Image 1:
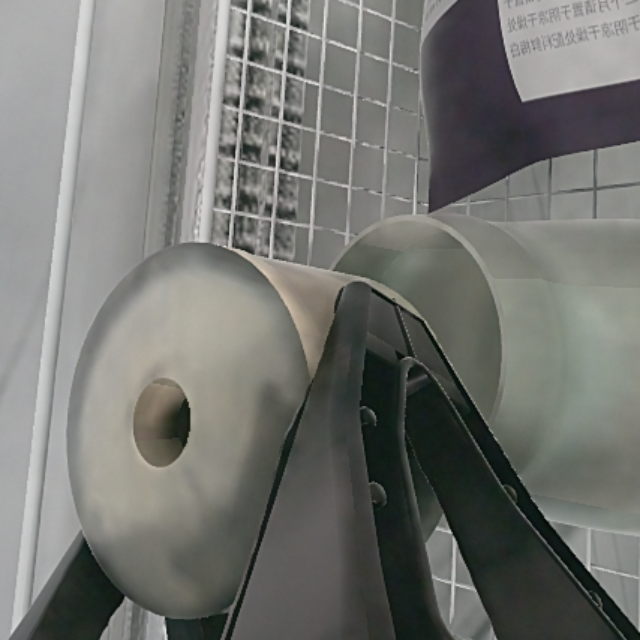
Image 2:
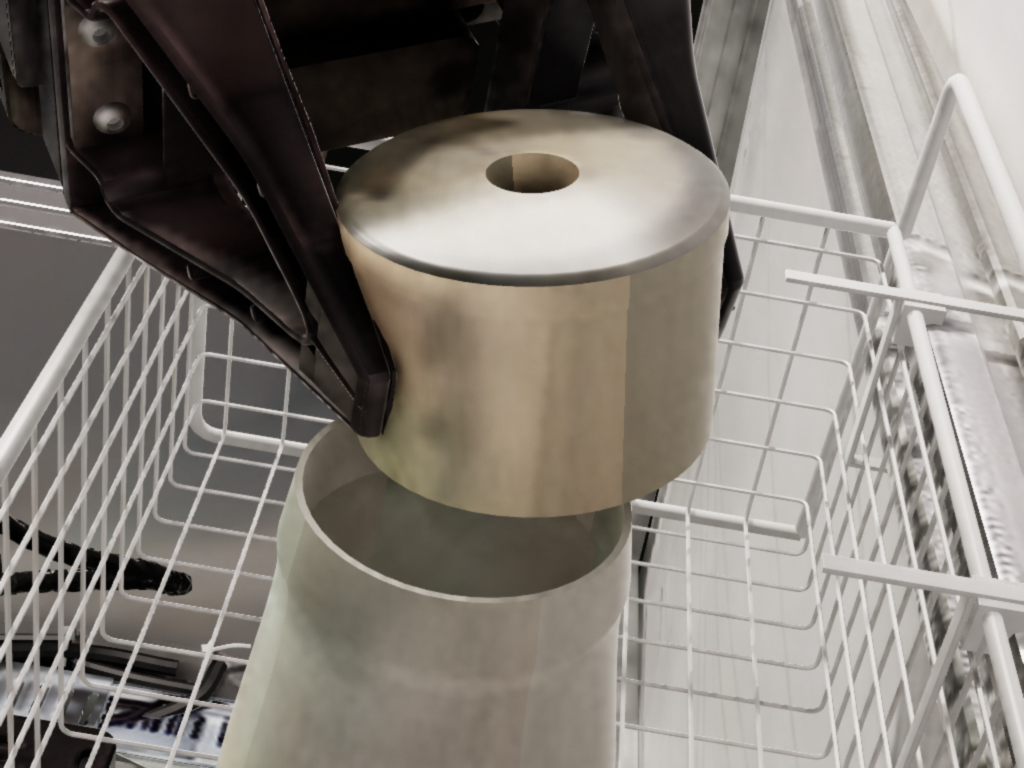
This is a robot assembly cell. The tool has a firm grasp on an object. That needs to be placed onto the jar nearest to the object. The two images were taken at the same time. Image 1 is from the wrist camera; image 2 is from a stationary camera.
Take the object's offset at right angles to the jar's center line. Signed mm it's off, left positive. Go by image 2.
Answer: -7 mm
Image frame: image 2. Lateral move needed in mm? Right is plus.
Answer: -7 mm
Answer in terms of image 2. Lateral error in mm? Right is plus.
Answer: 7 mm
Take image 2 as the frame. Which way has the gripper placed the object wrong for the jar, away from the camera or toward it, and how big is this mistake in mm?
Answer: Away from the camera, 13 mm.
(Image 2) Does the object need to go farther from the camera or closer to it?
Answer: Closer to the camera, by 13 mm.
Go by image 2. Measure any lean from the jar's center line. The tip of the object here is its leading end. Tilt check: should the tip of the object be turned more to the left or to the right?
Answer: left
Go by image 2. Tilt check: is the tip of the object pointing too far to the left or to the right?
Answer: right
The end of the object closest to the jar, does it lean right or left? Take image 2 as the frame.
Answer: It leans right.
